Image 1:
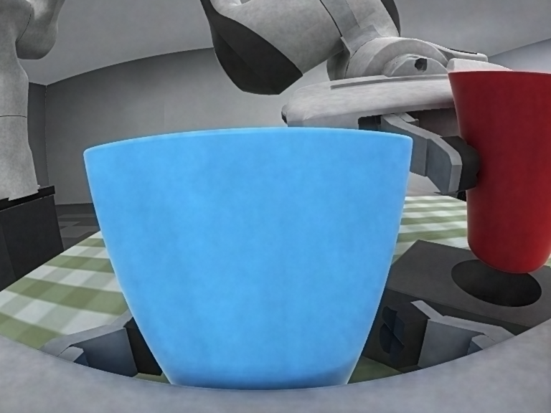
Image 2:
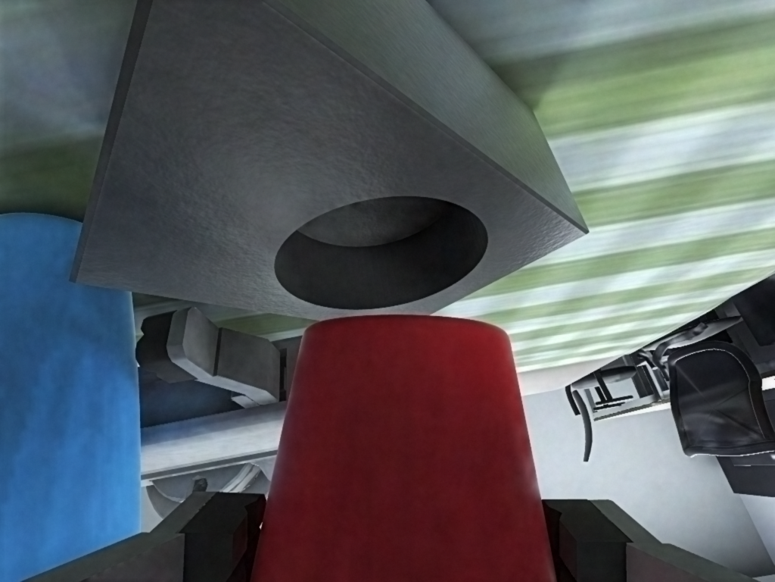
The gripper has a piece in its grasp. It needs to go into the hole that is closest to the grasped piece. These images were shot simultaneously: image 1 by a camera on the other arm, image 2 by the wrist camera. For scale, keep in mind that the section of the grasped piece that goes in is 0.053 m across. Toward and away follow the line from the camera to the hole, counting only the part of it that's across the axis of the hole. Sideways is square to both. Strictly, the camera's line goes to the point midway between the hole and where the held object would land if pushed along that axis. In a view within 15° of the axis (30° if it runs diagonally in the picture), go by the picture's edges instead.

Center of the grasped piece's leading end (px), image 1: (508, 245)
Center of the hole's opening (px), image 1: (497, 279)
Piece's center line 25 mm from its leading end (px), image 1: (517, 200)
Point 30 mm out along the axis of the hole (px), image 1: (509, 223)
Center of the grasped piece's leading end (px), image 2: (404, 332)
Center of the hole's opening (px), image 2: (383, 266)
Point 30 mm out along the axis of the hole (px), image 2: (402, 381)
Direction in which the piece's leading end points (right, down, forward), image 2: [0.02, -0.97, 0.26]
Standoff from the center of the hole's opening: 18 mm
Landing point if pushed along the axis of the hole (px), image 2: (392, 265)
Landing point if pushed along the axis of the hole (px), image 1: (500, 279)
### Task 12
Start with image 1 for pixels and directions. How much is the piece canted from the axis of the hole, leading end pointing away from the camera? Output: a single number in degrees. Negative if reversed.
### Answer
+15
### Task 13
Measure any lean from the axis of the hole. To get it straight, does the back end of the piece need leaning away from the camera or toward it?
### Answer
Away from the camera
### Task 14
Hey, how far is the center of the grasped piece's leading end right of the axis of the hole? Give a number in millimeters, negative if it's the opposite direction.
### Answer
+2
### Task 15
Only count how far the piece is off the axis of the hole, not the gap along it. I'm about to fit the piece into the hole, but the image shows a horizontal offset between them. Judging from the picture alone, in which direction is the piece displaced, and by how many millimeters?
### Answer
Right, 2 mm.
